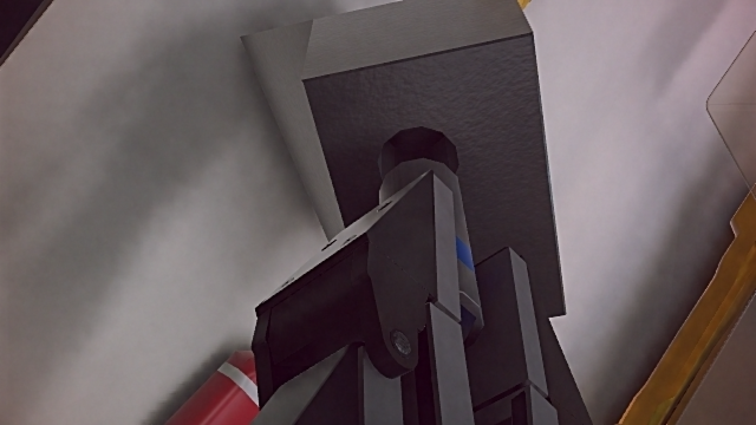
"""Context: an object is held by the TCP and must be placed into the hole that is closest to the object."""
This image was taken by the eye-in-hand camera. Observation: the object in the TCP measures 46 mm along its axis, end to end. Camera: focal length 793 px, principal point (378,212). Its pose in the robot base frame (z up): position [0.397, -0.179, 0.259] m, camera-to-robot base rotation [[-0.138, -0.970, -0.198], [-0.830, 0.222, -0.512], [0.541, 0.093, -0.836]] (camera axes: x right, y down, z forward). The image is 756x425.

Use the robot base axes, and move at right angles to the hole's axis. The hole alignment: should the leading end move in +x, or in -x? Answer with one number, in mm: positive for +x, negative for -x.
1
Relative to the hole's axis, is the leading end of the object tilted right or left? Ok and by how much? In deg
0.3° left
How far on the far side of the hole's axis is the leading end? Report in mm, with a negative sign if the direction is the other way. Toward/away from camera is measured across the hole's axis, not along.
1
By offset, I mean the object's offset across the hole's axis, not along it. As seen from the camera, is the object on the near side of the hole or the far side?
far
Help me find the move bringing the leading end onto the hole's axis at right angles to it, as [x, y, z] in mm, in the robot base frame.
[0.9, -0.1, 0.4]
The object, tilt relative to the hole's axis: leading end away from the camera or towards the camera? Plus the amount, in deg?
3.4° towards
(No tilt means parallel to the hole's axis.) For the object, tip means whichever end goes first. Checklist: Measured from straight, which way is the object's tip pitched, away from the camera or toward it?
The tip is pitched 3.4° toward the camera.
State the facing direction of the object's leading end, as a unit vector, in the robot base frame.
[0.40, -0.53, -0.74]
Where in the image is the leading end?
(420,192)
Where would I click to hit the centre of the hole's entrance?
(418,163)
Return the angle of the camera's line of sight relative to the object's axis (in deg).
34.0
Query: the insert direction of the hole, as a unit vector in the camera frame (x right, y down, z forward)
[0.00, -0.53, 0.85]
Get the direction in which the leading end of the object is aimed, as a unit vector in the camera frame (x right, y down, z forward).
[-0.01, -0.58, 0.82]
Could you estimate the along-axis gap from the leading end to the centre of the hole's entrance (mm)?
13
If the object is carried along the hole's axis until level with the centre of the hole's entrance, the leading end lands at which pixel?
(417,166)
